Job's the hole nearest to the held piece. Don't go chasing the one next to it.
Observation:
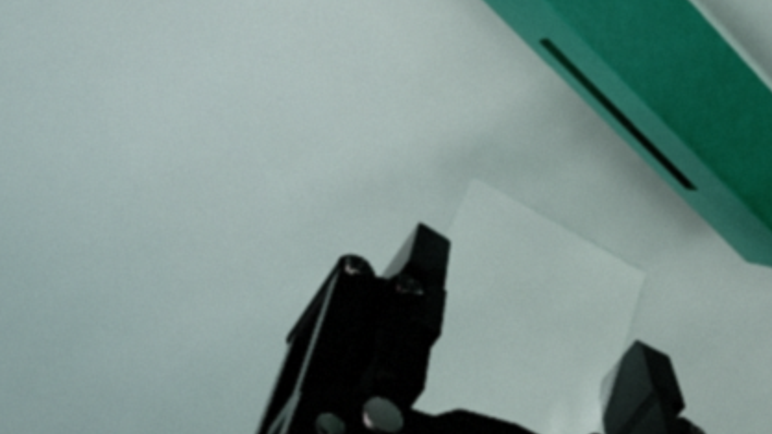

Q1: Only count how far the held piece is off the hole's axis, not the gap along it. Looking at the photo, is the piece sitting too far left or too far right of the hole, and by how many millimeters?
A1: Too far right, 5.0 mm

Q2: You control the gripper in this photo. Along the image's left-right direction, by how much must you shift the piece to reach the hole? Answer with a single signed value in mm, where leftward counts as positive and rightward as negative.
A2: +5.0 mm

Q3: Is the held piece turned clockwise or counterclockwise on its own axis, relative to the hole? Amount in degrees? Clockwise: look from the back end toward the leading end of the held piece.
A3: 7° counterclockwise

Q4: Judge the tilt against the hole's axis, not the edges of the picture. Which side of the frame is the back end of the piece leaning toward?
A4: Right

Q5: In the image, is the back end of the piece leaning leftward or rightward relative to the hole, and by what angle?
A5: Rightward, 15°

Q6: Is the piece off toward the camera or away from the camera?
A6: away from the camera

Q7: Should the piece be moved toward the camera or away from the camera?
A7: toward the camera

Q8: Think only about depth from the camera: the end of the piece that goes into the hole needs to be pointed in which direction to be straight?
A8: Toward the camera

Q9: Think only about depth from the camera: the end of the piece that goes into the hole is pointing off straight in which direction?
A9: Away from the camera

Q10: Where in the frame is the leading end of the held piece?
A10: x=563, y=224

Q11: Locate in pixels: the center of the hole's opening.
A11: x=620, y=117

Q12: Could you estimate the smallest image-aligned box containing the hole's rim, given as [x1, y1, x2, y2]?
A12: [537, 37, 699, 190]

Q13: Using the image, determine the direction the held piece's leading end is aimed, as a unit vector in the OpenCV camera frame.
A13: [0.33, -0.79, 0.51]

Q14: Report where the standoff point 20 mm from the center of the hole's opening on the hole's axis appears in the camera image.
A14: x=571, y=180

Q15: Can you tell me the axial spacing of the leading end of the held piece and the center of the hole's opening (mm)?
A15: 28.0

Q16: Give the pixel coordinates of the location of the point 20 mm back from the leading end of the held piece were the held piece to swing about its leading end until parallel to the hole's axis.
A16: x=511, y=291

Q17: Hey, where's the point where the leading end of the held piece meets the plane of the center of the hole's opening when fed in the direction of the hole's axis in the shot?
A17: x=630, y=137
